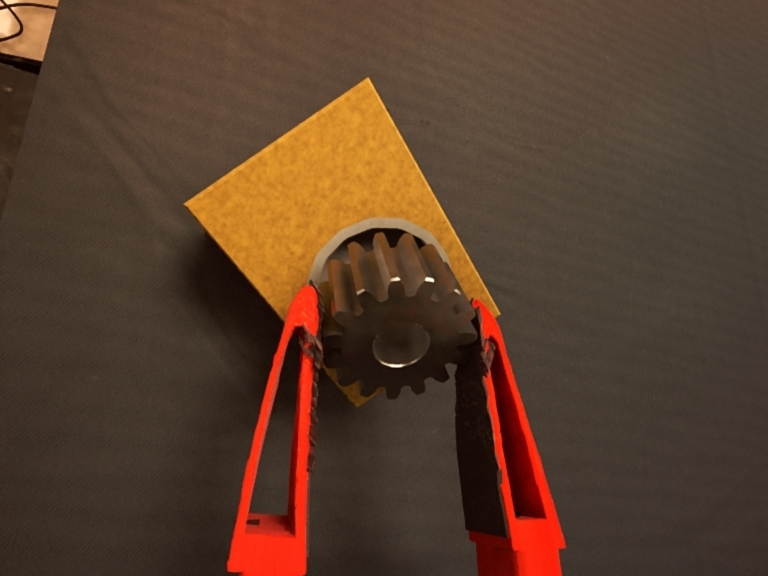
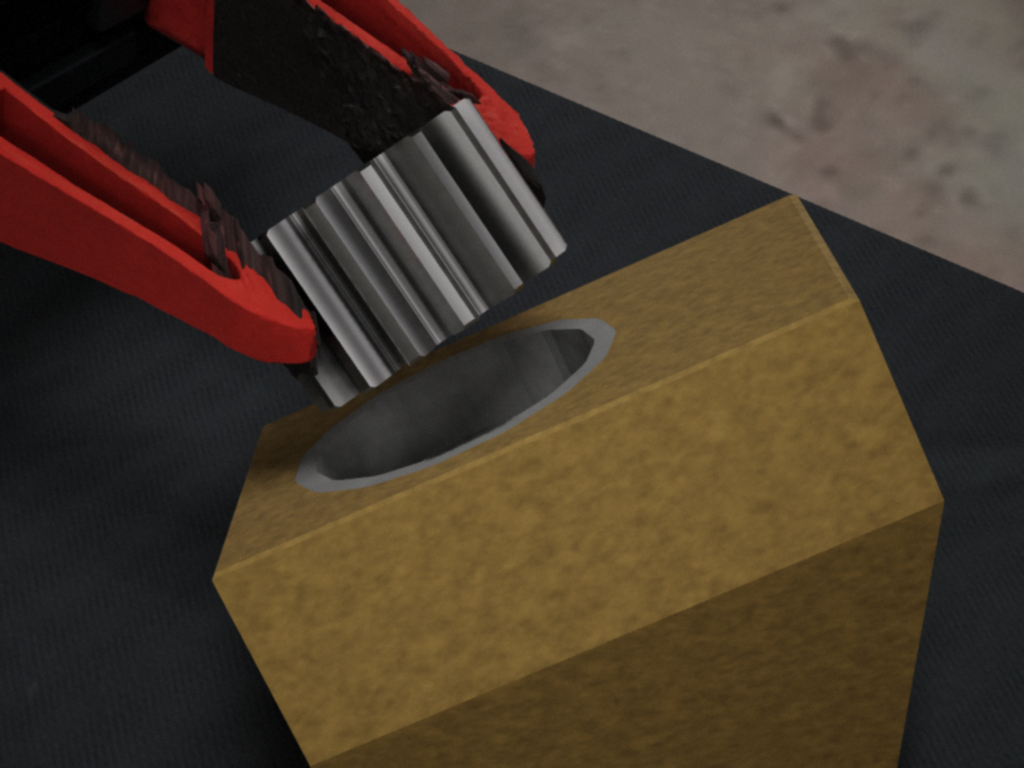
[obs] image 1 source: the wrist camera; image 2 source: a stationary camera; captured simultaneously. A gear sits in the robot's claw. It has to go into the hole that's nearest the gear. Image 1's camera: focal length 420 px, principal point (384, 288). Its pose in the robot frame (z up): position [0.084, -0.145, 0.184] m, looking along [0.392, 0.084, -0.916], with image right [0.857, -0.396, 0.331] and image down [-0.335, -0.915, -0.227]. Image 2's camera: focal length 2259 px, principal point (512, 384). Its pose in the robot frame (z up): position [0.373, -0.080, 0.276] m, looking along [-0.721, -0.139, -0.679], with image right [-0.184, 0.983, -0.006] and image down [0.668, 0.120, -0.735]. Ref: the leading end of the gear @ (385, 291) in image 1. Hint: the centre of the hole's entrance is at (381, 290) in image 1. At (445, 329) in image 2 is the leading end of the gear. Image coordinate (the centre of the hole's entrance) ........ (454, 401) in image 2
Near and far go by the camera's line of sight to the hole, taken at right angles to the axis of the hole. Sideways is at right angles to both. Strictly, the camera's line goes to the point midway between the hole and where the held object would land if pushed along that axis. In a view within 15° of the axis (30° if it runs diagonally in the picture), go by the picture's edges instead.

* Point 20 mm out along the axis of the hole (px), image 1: (394, 314)
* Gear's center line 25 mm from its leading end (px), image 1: (401, 343)
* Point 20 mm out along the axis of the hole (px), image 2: (395, 279)
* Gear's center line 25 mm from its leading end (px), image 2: (346, 183)
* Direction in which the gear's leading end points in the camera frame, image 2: [0.56, 0.82, 0.11]
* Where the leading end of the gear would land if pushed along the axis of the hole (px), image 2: (476, 394)
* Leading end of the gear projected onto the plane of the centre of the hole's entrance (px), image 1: (379, 280)

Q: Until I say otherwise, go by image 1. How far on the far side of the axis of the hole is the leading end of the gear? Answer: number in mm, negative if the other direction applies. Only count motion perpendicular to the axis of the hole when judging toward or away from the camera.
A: -4

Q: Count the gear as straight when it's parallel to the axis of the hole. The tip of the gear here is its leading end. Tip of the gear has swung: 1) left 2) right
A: 2

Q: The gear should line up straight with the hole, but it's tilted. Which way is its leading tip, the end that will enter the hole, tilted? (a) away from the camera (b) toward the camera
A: b

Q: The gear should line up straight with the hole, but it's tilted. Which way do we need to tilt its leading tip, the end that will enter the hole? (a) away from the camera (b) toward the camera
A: a
